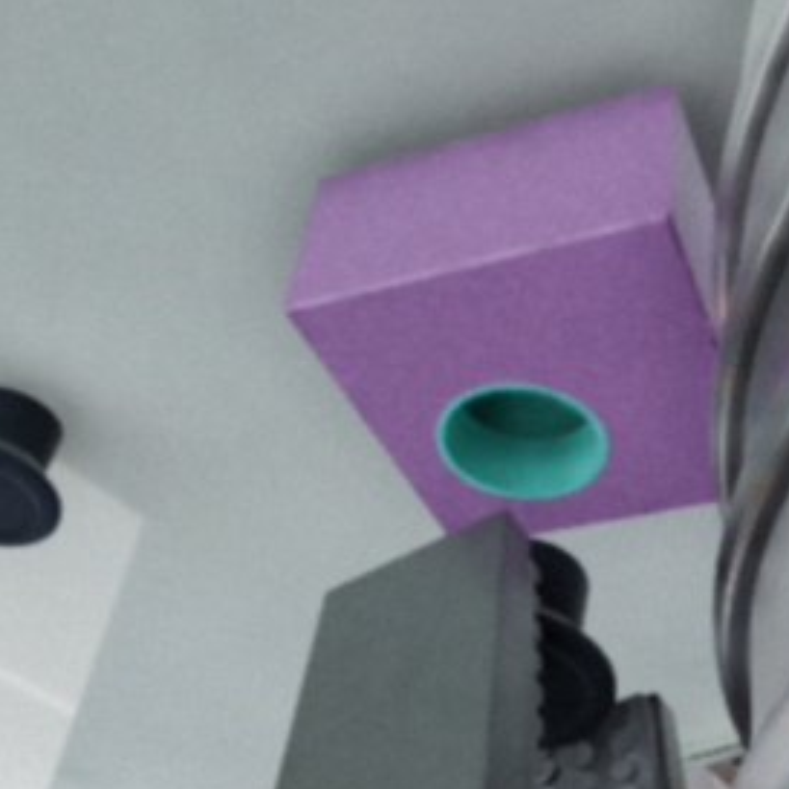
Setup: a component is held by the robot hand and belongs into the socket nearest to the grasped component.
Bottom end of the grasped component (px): (523, 581)
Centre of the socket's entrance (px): (521, 444)
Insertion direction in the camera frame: [0.03, -0.80, 0.60]
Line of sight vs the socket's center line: 49°
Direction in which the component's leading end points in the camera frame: [0.05, -0.72, 0.69]
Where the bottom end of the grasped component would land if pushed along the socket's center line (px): (538, 446)
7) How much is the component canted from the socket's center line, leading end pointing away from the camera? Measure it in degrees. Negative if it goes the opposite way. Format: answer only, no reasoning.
6
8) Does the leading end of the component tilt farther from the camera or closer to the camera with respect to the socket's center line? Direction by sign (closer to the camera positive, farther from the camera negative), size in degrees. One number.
-6
